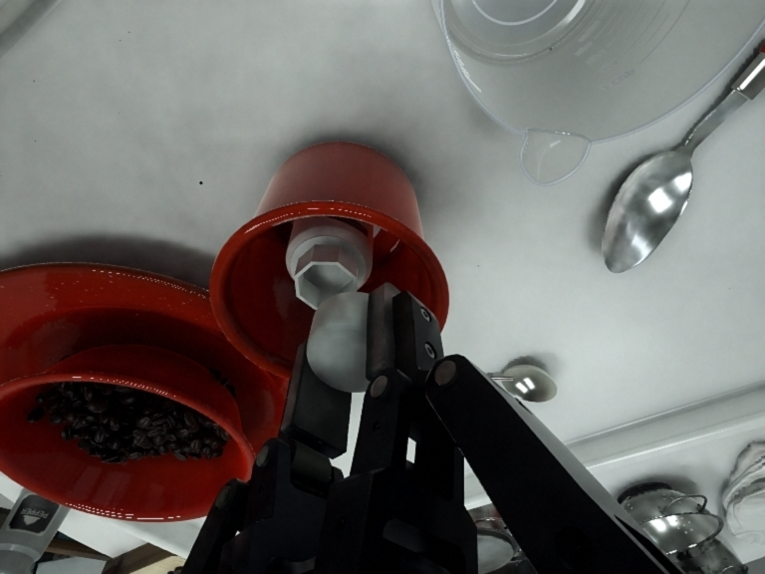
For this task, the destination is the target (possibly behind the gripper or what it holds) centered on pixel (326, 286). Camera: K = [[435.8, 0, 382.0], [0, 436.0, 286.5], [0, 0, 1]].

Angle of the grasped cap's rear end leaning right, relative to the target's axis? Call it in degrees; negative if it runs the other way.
-7
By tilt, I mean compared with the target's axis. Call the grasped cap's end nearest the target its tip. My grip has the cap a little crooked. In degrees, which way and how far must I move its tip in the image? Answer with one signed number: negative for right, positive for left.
7°
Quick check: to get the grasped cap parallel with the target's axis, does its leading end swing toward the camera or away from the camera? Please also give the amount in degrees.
toward, 4 degrees
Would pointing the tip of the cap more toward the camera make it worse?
No
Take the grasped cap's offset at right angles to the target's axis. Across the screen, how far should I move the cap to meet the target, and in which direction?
13 mm to the left
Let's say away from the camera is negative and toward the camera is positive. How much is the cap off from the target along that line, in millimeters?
+5 mm
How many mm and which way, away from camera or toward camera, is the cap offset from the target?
5 mm toward the camera.
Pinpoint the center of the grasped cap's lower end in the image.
(358, 330)
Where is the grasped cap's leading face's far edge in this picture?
(353, 364)
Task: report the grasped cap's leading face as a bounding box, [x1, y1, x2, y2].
[312, 292, 404, 365]
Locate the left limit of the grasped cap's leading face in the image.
(312, 323)
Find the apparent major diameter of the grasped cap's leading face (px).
93 px
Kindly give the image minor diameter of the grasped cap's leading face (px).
72 px
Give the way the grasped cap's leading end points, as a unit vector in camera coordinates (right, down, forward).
[0.10, -0.54, 0.83]
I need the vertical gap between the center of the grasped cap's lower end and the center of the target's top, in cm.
2.9 cm
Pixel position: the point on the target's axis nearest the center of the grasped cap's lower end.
(319, 338)
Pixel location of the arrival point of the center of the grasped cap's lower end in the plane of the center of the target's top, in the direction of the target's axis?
(360, 279)
